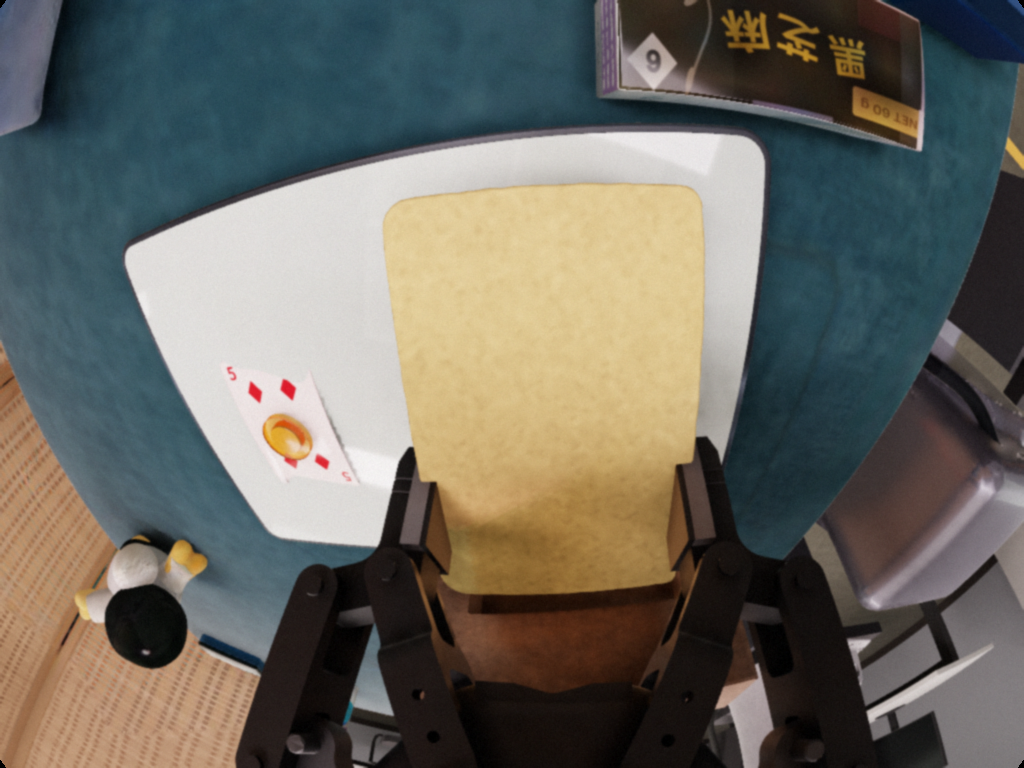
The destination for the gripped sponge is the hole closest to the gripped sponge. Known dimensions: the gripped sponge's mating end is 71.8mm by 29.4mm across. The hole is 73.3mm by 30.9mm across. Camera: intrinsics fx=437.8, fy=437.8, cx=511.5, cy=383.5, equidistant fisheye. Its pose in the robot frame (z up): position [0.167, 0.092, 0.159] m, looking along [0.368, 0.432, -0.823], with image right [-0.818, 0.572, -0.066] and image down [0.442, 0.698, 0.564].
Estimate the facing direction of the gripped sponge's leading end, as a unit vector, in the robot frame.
[0.48, 0.85, 0.21]

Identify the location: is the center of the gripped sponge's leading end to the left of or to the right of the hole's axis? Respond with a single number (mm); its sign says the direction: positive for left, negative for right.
6

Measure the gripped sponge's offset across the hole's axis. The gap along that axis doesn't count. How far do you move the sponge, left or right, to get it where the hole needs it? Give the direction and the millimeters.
6 mm right

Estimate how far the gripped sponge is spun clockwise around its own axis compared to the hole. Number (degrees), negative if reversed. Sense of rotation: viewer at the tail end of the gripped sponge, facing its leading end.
1

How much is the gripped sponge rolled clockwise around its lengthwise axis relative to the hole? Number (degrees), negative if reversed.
1

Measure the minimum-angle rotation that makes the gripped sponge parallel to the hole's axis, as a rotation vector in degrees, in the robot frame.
[-11, 6, 1]

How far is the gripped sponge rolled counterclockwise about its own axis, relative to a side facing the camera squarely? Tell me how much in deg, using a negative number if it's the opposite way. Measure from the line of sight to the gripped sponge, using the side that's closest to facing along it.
1

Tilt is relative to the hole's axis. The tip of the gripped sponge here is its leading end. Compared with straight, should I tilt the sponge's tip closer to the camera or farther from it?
Farther from the camera.

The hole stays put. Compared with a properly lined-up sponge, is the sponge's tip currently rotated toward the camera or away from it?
The tip is rotated 12° toward the camera.

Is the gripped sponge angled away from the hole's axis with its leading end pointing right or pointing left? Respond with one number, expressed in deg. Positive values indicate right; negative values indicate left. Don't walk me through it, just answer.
-1

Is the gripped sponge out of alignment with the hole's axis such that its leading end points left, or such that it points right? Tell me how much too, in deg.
1° left
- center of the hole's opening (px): (579, 569)
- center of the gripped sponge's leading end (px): (561, 561)
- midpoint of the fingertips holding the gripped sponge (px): (557, 446)
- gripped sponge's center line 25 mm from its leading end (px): (560, 502)
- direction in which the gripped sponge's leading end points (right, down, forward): [0.08, 0.92, 0.37]
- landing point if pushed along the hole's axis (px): (562, 569)
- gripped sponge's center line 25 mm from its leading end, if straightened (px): (559, 515)
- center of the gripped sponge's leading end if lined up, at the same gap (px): (579, 561)
